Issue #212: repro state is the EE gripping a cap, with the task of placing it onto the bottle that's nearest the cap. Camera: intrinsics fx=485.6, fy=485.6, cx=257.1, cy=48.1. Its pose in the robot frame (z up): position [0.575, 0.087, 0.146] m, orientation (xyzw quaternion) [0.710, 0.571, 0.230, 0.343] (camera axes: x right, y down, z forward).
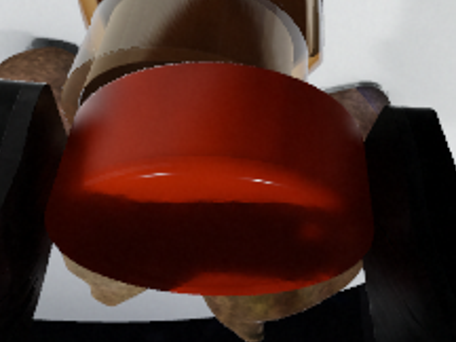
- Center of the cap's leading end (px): (219, 153)
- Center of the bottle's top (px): (185, 128)
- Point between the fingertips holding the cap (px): (220, 118)
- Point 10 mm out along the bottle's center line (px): (174, 187)
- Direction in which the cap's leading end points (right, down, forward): [0.01, -0.74, 0.67]
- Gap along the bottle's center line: 2.8 mm
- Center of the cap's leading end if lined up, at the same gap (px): (182, 143)
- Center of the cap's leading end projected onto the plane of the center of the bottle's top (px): (221, 137)

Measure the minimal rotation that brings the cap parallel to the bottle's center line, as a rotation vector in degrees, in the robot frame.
[3, 0, 0]

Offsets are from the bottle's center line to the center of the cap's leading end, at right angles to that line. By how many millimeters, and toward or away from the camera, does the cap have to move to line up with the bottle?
1.2 mm toward the camera.

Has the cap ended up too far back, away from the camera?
Yes

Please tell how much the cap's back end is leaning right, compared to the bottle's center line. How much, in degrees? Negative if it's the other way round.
3

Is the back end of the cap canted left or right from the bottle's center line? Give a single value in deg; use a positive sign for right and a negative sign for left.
3

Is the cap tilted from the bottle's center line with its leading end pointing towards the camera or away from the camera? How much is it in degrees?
Away, 1 degree

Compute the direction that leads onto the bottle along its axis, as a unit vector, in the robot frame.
[0.00, 0.00, -1.00]
